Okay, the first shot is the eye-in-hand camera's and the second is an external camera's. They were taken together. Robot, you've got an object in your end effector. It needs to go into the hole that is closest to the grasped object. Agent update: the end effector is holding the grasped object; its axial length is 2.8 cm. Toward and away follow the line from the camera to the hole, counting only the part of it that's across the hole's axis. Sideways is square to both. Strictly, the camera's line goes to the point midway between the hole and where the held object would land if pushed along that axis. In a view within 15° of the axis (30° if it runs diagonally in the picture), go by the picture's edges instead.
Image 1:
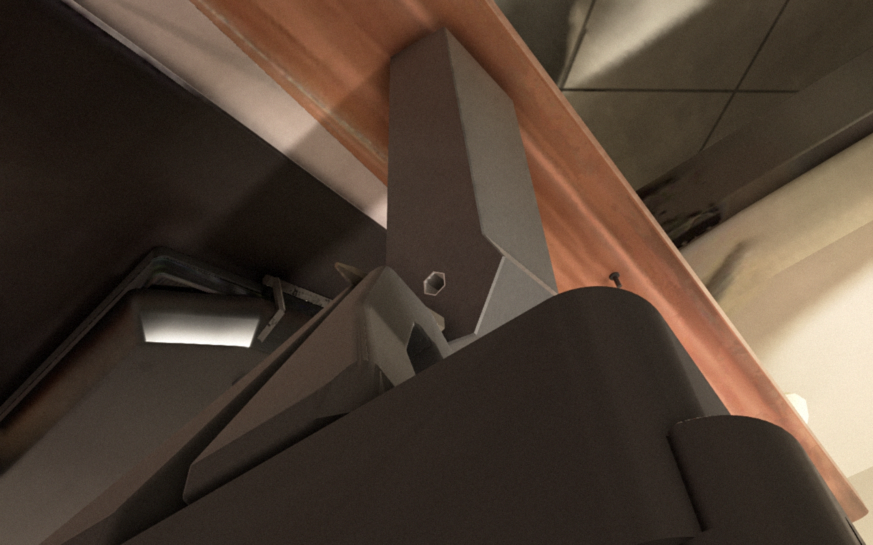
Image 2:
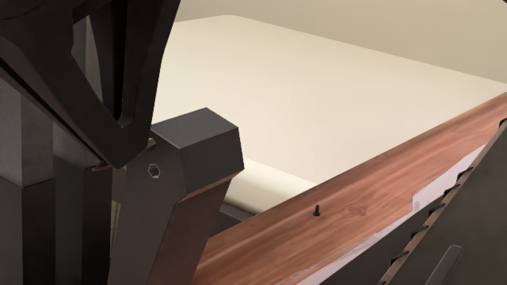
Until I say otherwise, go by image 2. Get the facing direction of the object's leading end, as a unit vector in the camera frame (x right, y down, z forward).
[0.56, -0.30, 0.77]
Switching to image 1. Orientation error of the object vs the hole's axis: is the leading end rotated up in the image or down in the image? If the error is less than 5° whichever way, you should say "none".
none
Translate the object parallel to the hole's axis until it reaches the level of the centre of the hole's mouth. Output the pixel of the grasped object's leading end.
(445,331)
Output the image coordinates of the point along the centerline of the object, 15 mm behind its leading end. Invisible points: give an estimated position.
(385,295)
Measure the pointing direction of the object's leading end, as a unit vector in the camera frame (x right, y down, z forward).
[0.60, 0.42, 0.68]
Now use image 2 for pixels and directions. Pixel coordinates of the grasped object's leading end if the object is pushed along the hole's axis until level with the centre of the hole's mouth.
(157,141)
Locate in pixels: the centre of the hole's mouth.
(154,170)
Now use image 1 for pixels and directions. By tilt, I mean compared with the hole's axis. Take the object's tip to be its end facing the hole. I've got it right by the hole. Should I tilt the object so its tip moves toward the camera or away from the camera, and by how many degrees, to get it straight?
Tip away from the camera, 4°
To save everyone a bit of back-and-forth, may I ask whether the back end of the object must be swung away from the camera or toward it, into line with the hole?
Toward
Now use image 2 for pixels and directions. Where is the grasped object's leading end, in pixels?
(151,143)
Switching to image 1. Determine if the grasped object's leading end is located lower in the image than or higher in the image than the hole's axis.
Lower
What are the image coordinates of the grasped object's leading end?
(436,326)
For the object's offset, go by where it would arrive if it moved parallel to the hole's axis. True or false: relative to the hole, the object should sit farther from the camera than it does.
True
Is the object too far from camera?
No
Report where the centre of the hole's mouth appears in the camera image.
(434,283)
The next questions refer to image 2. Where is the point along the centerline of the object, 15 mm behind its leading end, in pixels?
(121,157)
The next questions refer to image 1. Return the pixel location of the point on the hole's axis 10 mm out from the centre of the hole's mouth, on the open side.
(405,263)
